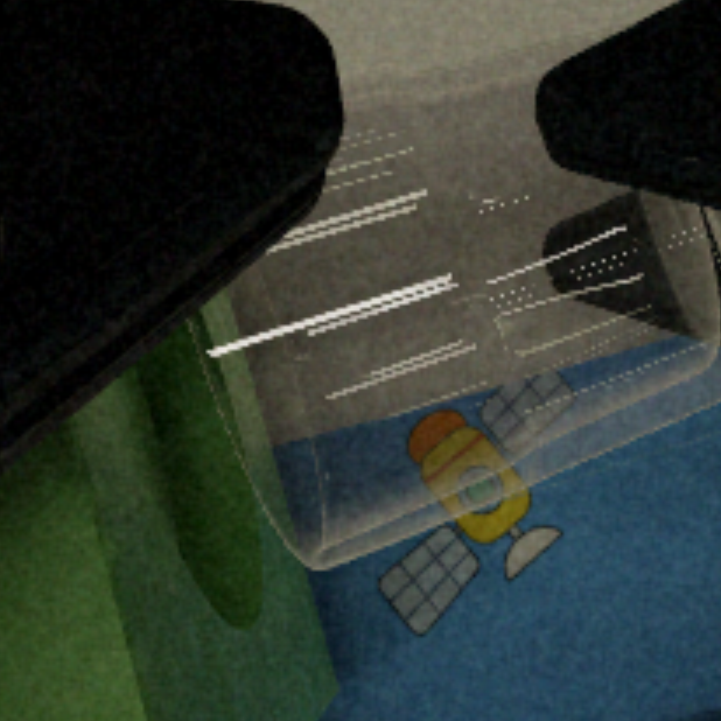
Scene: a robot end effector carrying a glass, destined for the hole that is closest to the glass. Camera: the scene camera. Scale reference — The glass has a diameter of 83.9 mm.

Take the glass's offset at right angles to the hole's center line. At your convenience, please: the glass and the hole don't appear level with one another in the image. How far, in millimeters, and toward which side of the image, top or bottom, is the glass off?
Toward the top, 5.5 mm
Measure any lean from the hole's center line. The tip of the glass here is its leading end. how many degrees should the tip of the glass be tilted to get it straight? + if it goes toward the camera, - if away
+2°
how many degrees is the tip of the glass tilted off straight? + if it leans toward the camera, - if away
-2°
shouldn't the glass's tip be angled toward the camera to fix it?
yes
